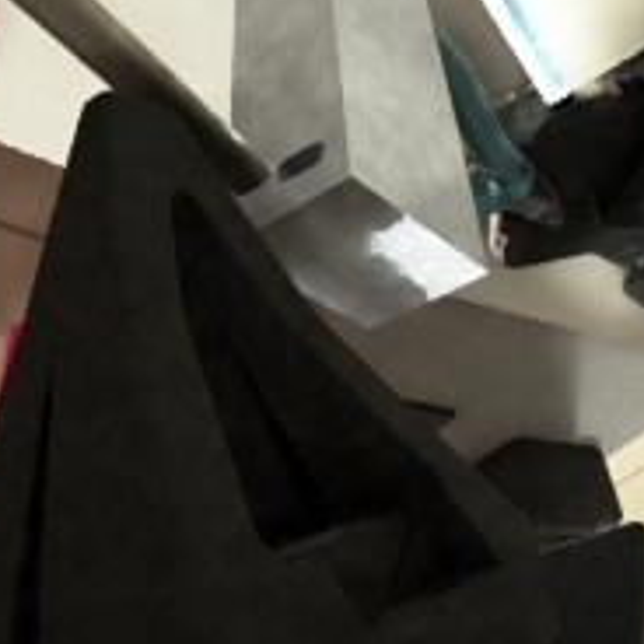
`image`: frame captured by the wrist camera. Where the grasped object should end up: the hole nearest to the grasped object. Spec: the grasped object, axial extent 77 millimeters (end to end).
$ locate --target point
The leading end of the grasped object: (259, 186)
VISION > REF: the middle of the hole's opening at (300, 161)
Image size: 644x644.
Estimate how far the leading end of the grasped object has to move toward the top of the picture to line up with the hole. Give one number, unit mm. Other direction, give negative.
6.3
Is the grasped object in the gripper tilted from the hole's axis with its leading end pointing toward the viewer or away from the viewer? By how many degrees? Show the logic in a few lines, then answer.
If it were straight, the grasped object would be seen about 56° from end-on
It's seen about 70° from end-on
Its rear end leans 70 - 56 = 14° away from the viewer, so its leading end points toward the viewer
=> 14 degrees toward
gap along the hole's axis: 2.2 mm
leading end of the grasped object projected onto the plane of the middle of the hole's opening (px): (269, 193)
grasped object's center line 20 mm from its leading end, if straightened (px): (154, 117)
